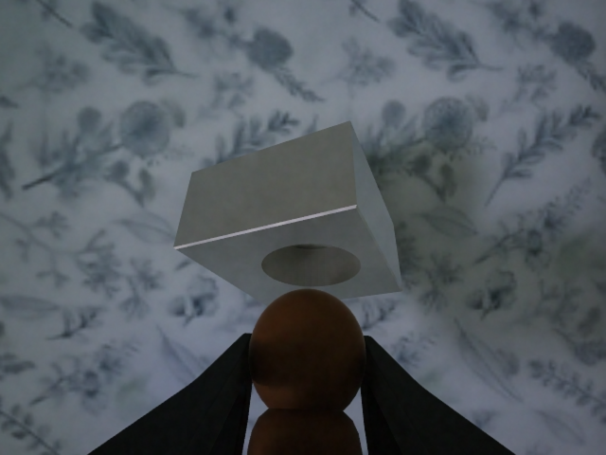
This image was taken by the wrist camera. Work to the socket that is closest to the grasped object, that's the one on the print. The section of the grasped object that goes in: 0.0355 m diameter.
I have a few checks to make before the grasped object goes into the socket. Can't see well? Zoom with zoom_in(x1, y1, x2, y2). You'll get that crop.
zoom_in(150, 115, 490, 455)
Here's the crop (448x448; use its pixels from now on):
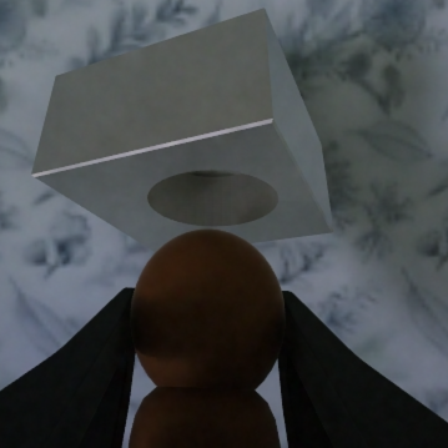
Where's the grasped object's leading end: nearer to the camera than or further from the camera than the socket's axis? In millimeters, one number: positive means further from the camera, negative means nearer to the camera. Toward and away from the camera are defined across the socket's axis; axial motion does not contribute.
-6
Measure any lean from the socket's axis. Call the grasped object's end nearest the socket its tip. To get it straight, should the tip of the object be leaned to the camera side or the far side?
Lean it 3° to the far side.
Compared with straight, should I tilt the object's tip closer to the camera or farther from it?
Farther from the camera.
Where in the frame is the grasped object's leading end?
(209, 232)
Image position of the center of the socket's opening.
(212, 201)
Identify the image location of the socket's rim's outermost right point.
(278, 202)
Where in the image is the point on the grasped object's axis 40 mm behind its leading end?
(205, 415)
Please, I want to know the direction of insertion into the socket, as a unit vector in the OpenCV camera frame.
[0.02, -0.85, 0.53]
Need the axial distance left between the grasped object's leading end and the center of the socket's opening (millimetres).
11 mm
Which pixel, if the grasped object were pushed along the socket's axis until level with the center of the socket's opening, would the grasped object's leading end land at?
(209, 191)
